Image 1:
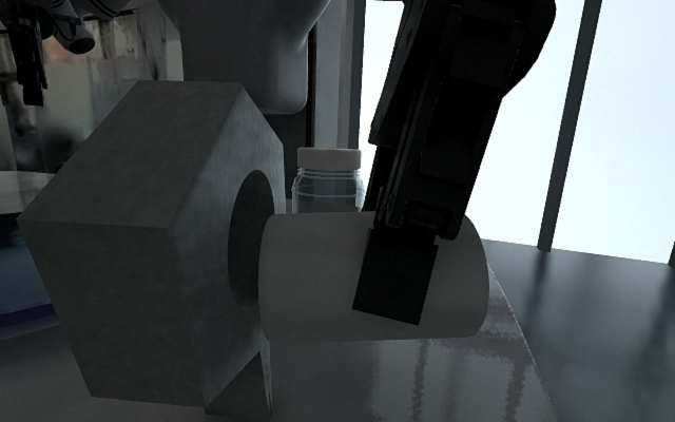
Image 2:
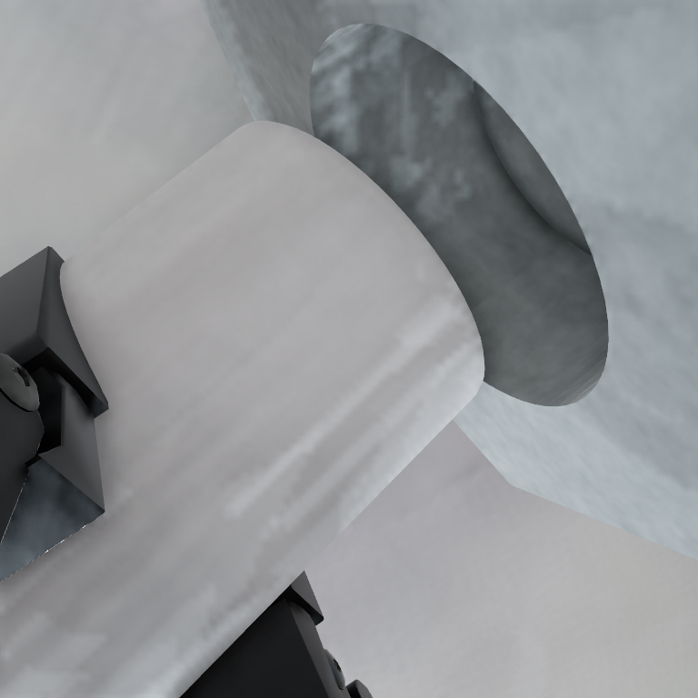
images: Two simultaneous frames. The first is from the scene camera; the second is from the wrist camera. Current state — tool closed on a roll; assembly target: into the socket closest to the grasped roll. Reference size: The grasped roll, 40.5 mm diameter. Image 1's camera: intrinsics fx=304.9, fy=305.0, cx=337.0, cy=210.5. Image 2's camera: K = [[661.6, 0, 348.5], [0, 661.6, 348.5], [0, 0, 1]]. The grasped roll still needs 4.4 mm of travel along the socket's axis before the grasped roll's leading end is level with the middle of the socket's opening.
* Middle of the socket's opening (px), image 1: (256, 238)
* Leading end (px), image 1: (272, 276)
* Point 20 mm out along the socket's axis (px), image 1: (320, 242)
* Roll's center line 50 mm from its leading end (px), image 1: (424, 271)
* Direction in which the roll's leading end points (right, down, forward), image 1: [-1.00, 0.03, -0.02]
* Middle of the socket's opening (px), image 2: (436, 236)
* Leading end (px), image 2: (357, 266)
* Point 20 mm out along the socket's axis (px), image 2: (275, 350)
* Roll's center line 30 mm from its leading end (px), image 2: (159, 442)
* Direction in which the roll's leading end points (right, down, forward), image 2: [0.71, -0.66, 0.25]
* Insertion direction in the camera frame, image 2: [0.78, -0.57, 0.23]
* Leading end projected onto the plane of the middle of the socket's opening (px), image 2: (386, 246)
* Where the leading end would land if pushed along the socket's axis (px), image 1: (258, 275)
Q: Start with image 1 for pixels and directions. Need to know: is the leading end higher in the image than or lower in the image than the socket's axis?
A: Lower
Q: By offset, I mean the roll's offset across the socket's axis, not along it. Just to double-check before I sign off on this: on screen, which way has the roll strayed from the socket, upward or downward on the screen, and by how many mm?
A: Downward, 11.6 mm
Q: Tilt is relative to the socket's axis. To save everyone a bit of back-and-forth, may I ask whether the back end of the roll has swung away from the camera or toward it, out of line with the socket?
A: Away
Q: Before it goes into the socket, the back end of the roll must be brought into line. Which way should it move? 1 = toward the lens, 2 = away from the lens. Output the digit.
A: 1
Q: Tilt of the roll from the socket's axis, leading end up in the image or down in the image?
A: Down
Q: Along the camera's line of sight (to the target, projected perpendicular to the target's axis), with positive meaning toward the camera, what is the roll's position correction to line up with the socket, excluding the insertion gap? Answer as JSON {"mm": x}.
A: {"mm": 6.4}
